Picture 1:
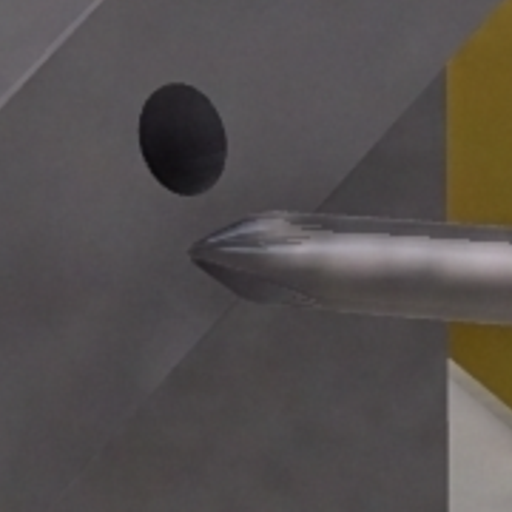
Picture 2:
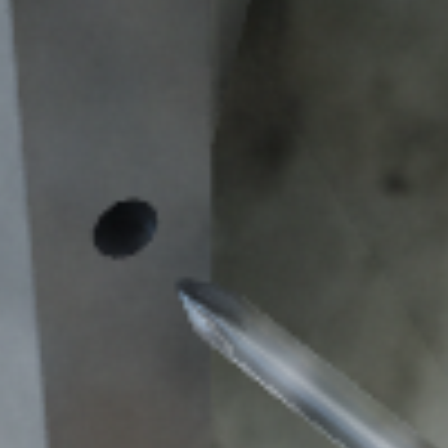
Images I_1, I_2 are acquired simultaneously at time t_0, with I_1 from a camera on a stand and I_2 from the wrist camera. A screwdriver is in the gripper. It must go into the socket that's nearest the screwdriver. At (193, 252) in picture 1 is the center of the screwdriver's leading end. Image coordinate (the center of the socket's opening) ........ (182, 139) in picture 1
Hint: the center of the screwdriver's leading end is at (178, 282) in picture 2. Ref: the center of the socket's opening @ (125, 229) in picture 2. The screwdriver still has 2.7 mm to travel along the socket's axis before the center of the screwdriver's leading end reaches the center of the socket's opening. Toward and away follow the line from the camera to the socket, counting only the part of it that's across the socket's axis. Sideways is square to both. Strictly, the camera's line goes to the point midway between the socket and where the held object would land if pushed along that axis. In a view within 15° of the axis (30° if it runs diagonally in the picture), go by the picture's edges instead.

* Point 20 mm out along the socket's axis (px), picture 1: (396, 83)
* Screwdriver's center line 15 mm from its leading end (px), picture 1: (376, 265)
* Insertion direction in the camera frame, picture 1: [-0.60, 0.23, 0.76]
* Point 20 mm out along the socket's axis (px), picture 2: (218, 344)
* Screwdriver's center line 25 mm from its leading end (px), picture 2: (345, 414)
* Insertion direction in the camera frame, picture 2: [-0.56, -0.63, 0.54]
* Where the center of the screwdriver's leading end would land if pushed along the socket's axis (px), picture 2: (167, 268)
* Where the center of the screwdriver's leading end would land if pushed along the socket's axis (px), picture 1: (165, 259)
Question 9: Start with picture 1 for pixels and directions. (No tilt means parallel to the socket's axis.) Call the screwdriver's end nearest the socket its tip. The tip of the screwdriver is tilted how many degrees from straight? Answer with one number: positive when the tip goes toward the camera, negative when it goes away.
+4°
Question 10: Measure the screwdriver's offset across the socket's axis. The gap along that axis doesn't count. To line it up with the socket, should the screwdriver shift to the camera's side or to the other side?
the other side
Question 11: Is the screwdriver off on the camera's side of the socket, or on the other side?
the camera's side
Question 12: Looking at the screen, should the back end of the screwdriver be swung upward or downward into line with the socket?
upward
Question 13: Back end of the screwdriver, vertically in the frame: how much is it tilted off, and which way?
13°, down
